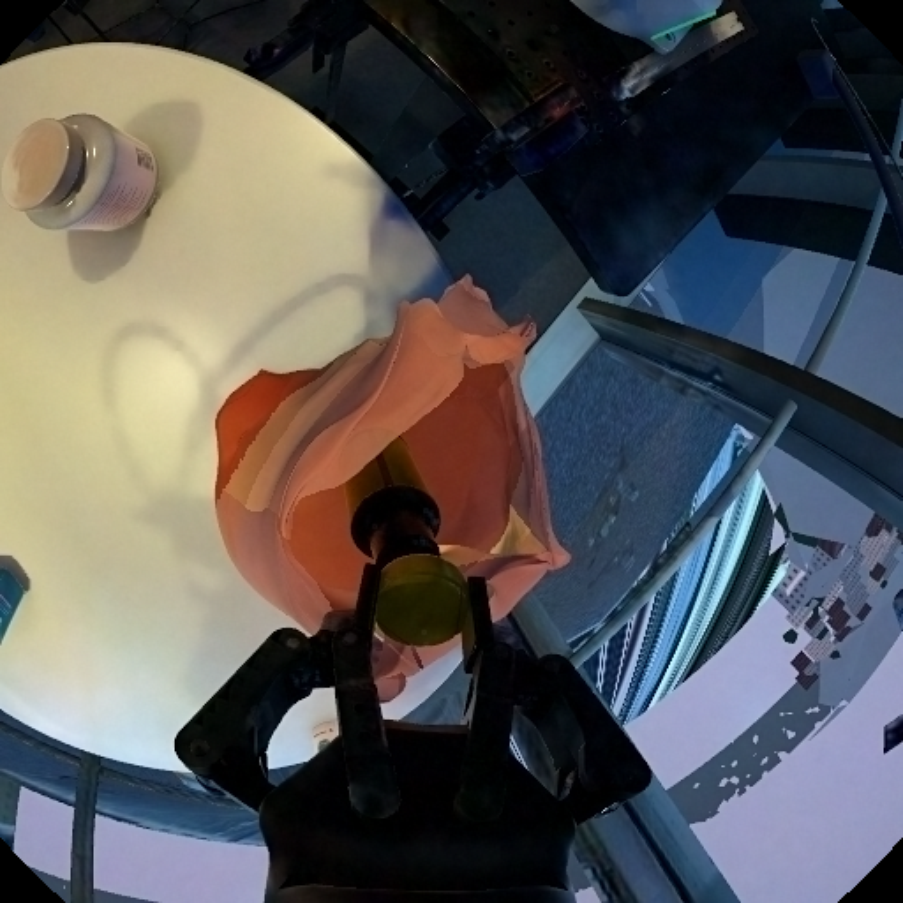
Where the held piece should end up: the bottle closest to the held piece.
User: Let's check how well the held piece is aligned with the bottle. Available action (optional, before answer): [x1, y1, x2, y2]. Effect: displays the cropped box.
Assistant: [340, 500, 530, 690]
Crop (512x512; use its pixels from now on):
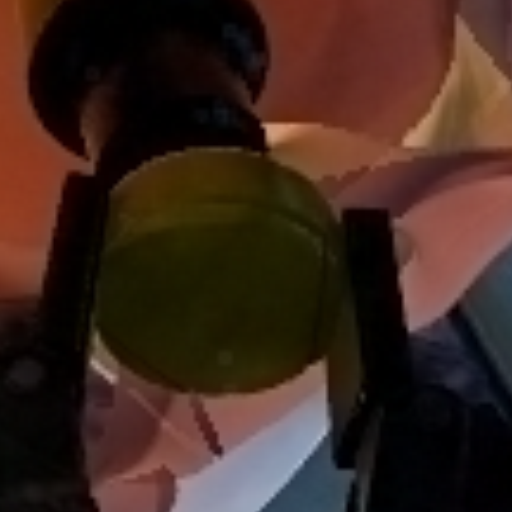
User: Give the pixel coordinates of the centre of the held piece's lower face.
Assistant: [217, 245]
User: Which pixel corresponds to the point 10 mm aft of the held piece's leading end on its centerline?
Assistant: [217, 286]
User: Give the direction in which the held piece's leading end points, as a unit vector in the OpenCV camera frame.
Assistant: [-0.06, -0.36, 0.93]
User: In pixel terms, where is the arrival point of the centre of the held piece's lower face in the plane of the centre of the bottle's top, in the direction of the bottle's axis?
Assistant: [181, 147]
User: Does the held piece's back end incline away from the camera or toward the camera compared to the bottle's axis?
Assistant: toward
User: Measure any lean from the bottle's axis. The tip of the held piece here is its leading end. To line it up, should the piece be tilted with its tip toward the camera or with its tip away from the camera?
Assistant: Tilt it 10° with its tip toward the camera.
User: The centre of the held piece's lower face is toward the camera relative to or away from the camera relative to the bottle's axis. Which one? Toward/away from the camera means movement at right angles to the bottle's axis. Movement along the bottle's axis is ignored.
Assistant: toward
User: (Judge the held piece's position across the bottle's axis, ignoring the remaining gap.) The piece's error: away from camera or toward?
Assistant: Toward the camera.
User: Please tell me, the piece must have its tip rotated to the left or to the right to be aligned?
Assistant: To the left.
